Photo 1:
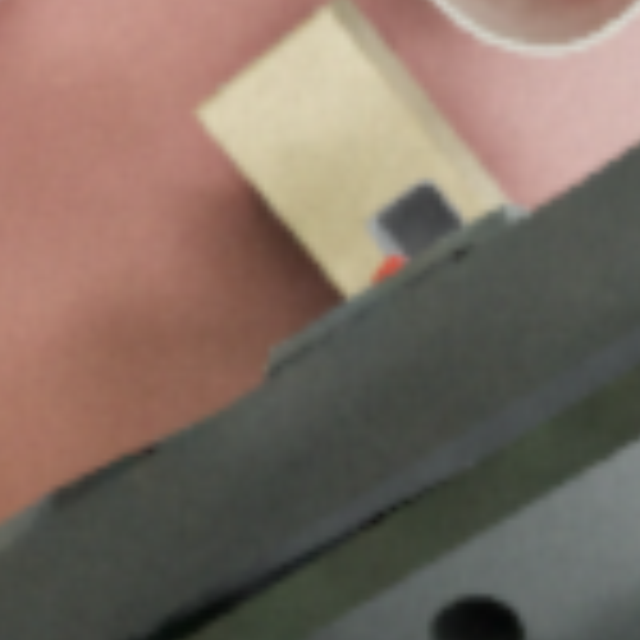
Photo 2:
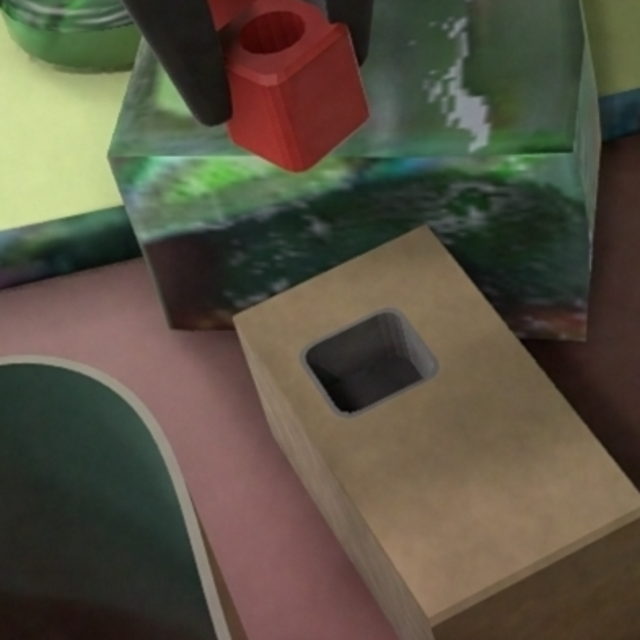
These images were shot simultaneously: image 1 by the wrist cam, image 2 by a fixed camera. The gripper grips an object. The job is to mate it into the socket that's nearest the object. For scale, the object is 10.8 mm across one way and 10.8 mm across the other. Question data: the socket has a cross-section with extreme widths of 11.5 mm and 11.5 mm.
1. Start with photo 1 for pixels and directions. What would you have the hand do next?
Turn the object 21 degrees clockwise, as seen from its tail end. Then push it straight in.
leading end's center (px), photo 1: (405, 307)
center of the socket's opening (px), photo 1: (421, 232)
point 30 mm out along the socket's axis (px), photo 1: (406, 299)
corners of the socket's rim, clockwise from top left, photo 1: (365, 225), (427, 178), (476, 239), (414, 285)
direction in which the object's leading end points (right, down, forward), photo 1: [0.02, -0.25, 0.97]
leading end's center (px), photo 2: (301, 130)
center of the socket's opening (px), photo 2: (368, 361)
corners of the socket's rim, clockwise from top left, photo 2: (299, 352), (392, 307), (439, 370), (343, 418)
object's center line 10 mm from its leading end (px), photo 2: (277, 49)
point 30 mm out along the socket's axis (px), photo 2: (311, 156)
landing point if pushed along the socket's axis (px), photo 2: (366, 362)
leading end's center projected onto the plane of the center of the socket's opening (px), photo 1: (422, 231)
